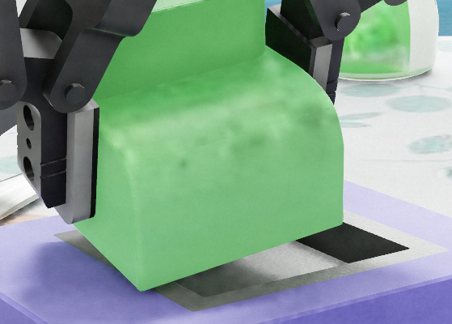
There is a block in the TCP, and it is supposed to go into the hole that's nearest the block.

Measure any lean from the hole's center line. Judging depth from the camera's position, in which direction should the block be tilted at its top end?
Away from the camera's position

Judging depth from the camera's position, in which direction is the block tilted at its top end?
Toward the camera's position

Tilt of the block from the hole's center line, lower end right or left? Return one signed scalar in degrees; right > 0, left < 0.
-1

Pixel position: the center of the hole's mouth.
(245, 242)

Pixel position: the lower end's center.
(186, 207)

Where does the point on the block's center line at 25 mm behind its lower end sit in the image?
(183, 125)

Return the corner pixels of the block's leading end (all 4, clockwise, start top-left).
(35, 190), (226, 135), (344, 224), (139, 293)

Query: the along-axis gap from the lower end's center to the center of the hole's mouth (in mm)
10.3

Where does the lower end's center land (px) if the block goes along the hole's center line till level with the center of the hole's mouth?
(188, 243)

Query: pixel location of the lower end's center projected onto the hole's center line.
(244, 205)

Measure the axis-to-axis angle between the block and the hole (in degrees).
14
